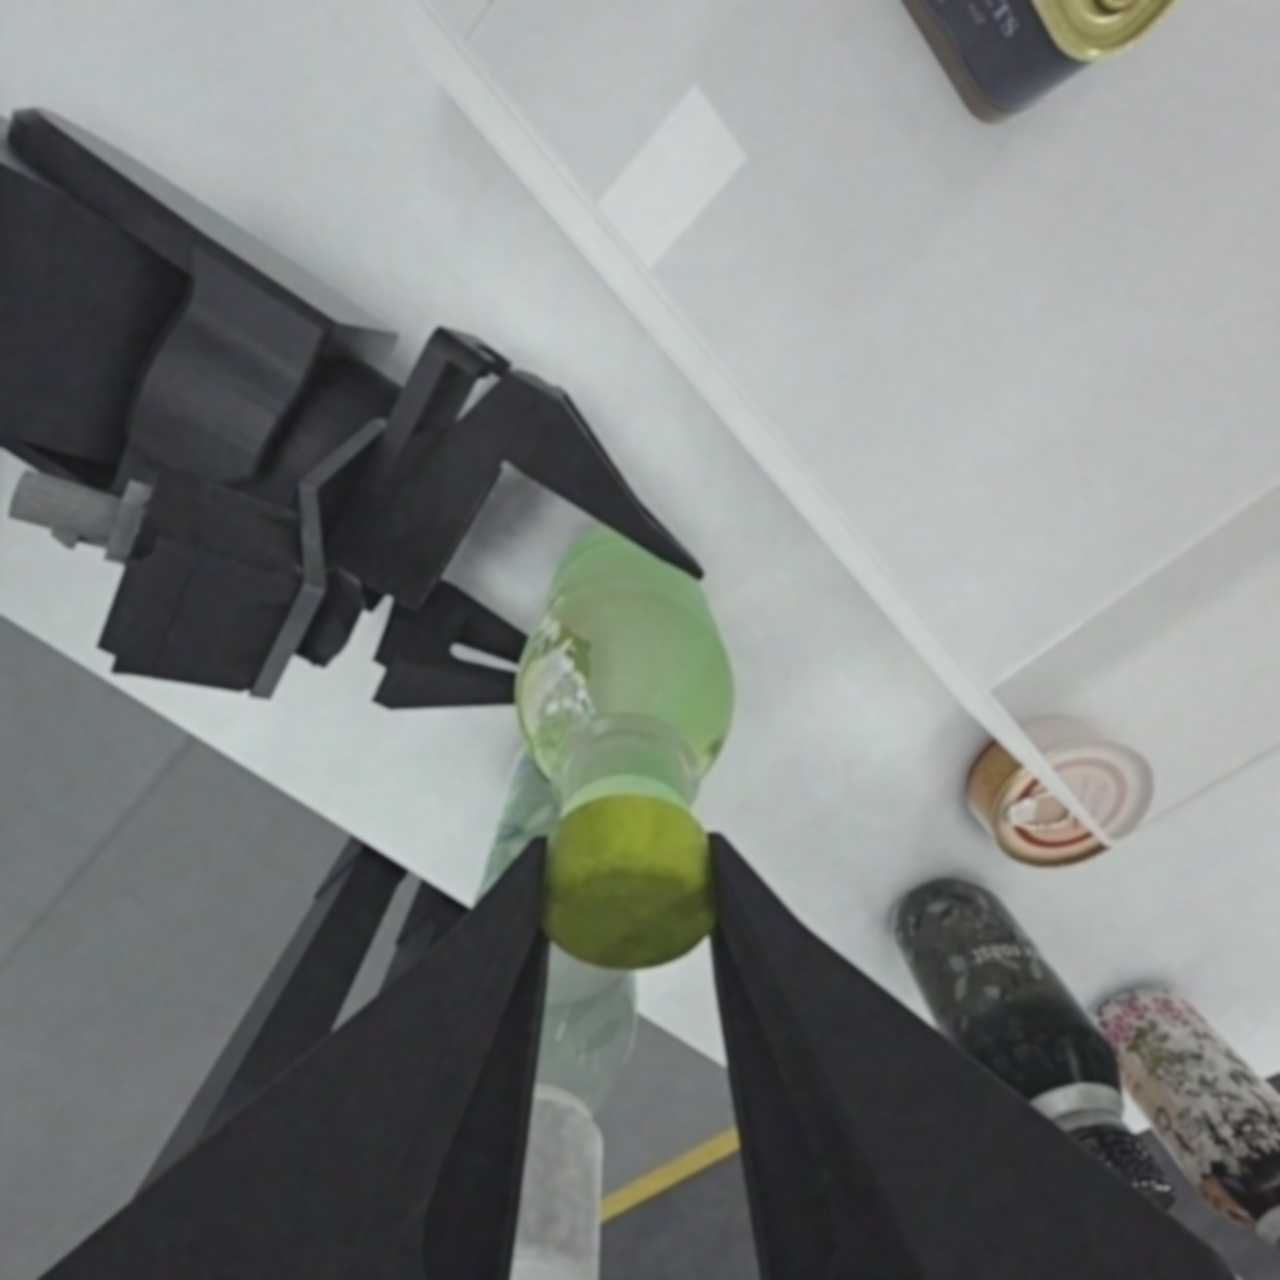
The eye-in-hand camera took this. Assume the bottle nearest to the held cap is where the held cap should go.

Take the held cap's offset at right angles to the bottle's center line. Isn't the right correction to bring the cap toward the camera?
Yes
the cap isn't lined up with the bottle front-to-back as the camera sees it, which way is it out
back, away from the camera
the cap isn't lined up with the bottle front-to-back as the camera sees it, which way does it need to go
forward, toward the camera
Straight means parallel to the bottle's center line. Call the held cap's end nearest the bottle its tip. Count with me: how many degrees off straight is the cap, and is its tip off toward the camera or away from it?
6 degrees, toward the camera.
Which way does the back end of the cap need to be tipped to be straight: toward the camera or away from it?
The back end needs to be tipped toward the camera.
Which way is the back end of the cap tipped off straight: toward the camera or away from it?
The back end is tipped away from the camera.
